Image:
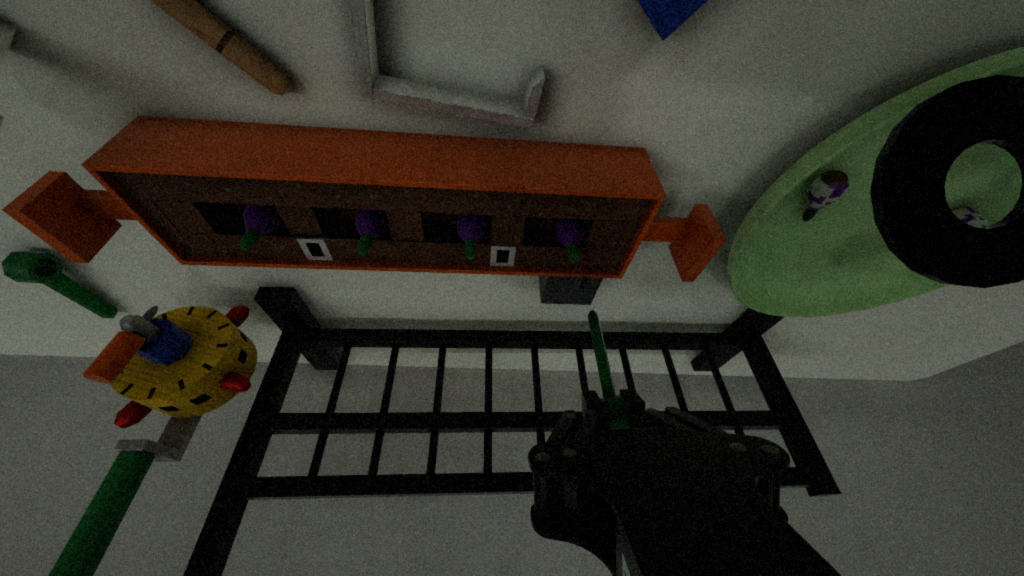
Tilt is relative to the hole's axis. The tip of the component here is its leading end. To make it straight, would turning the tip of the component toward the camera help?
Yes
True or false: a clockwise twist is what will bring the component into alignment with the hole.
True
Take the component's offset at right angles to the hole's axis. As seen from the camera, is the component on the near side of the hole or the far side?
far
